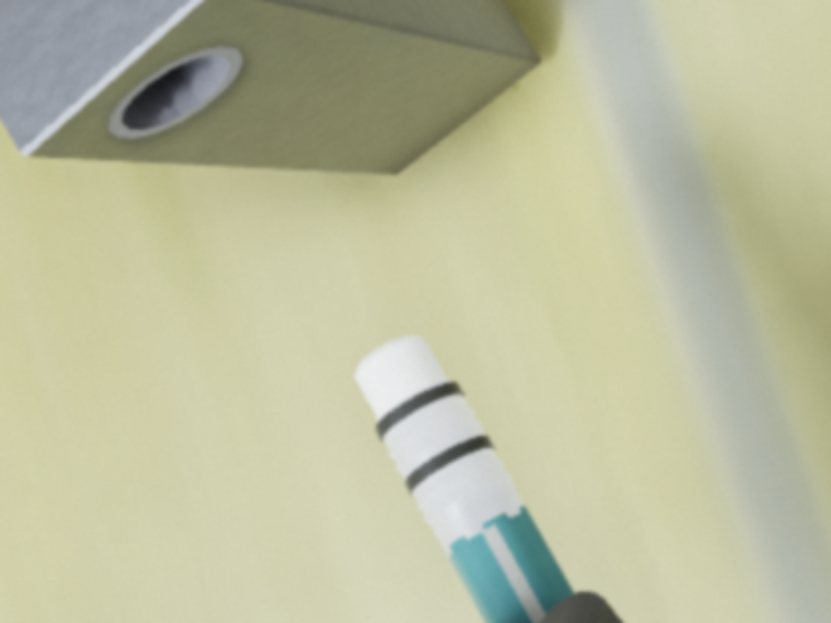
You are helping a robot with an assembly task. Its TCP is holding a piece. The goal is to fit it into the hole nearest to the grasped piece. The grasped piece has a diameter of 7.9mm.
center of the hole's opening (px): [176, 93]
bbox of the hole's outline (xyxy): [122, 55, 230, 129]
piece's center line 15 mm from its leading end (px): [473, 508]
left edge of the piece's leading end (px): [351, 372]
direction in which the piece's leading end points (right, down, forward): [-0.48, -0.86, 0.18]
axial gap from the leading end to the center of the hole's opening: 0.027 m
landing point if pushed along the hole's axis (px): [222, 84]
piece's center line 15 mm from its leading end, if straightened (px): [480, 506]
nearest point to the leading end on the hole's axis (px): [344, 369]

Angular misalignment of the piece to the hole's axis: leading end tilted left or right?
right

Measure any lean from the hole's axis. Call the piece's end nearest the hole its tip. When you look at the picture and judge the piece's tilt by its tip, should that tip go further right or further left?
The tip should go further left.

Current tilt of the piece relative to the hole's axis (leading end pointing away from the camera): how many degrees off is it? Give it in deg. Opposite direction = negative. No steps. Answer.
4

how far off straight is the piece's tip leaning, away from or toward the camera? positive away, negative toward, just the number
+4°

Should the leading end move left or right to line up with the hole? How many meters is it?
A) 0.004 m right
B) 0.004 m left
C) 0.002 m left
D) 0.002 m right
B

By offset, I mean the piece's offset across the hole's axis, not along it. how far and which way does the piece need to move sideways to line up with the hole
4 mm left

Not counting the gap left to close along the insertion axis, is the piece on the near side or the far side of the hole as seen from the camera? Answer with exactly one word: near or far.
far

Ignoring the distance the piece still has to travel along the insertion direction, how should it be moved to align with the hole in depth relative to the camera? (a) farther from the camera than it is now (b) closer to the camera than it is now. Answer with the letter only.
b
